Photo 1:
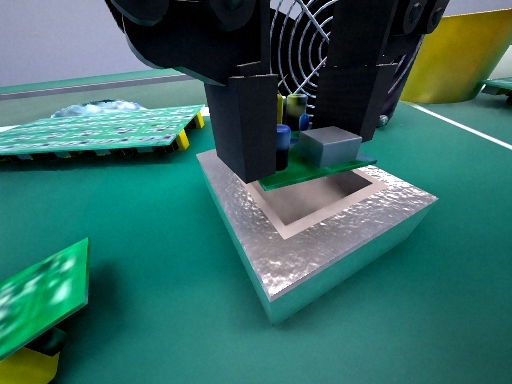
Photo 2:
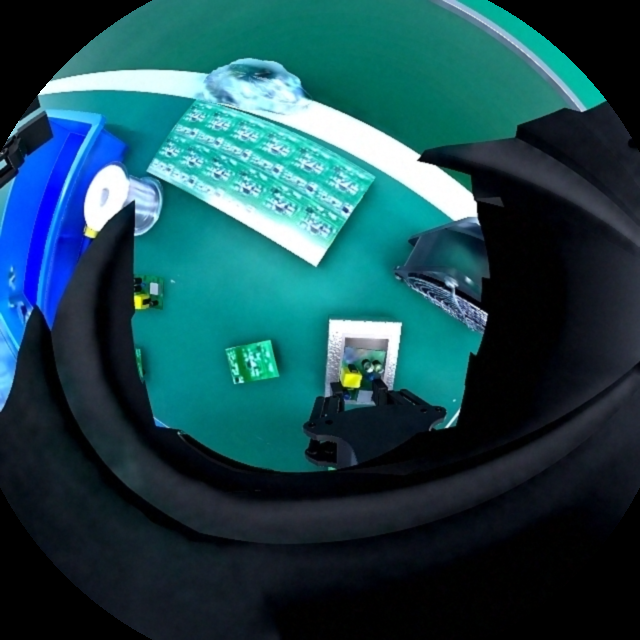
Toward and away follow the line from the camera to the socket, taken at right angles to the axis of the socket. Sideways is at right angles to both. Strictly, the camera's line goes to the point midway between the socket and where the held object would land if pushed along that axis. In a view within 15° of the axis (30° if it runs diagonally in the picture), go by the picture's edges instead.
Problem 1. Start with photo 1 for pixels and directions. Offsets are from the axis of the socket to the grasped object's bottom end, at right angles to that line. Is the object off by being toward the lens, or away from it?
Toward the lens, 6.2 mm.
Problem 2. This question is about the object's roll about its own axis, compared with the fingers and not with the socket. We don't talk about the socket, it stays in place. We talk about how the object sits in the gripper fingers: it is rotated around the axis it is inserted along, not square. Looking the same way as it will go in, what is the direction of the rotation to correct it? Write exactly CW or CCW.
CCW
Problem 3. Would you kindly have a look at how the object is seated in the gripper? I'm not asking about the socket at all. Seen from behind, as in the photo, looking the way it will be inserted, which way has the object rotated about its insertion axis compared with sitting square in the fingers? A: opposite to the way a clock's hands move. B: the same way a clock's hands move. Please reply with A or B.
B
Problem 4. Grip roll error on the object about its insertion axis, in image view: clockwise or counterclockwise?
clockwise
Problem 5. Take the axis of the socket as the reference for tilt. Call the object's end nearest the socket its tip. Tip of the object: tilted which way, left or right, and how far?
3° to the left
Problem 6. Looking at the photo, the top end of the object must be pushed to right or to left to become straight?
left
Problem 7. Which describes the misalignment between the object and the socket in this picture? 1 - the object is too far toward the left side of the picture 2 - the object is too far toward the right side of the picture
1
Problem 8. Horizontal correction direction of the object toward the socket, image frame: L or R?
R
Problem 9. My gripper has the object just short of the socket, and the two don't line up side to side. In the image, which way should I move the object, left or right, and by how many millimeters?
Right, 2.6 mm
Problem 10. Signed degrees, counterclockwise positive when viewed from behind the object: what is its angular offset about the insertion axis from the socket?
-6
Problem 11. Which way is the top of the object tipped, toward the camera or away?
away
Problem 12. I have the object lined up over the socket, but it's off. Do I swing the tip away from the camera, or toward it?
Away from the camera.
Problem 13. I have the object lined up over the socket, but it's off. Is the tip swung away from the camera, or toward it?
Toward the camera.
